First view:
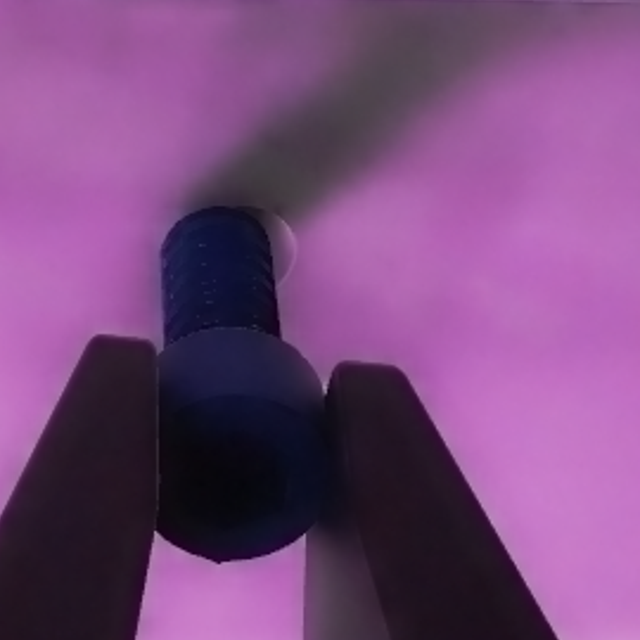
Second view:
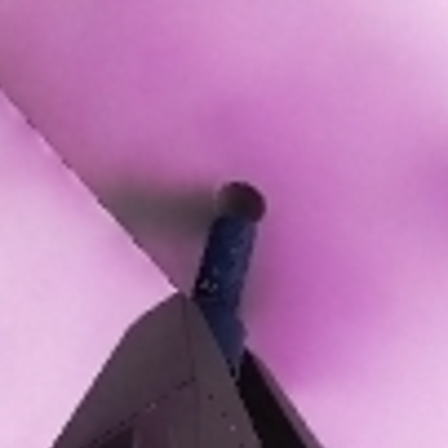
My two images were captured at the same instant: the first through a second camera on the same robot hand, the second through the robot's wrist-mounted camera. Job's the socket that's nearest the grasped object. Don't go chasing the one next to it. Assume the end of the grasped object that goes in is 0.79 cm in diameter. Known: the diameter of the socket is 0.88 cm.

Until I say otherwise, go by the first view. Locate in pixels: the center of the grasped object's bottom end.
[215, 251]
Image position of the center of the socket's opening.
[235, 257]
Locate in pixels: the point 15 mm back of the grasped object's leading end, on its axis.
[224, 365]
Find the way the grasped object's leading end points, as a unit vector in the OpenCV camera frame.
[-0.03, -0.38, 0.92]
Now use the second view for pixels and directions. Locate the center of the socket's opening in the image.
[239, 204]
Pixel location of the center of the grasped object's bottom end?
[234, 228]
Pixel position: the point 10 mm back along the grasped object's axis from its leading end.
[221, 275]
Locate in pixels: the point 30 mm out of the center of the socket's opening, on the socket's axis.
[192, 321]
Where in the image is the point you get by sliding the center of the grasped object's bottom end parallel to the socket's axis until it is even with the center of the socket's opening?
[237, 220]
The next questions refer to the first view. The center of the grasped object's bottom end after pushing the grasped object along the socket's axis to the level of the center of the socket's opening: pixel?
[208, 229]
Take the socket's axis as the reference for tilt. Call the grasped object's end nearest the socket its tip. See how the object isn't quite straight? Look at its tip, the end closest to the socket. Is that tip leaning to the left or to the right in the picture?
Right
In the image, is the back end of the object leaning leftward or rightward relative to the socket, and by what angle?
Leftward, 7.2°
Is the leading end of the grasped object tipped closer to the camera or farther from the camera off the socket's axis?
Farther
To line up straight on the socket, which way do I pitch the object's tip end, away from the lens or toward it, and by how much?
Toward the lens, 10.5°
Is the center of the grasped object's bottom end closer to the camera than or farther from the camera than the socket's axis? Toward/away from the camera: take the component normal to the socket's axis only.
Closer
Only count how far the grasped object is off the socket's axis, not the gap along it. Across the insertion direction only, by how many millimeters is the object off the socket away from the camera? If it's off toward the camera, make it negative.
-3.3 mm
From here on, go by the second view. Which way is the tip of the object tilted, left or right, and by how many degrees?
Left, 5.4 degrees
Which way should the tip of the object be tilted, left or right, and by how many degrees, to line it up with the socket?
Right, 5.4 degrees
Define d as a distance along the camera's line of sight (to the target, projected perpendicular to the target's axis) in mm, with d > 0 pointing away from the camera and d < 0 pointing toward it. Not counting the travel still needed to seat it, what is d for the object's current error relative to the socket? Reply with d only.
3.4
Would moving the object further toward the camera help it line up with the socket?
Yes
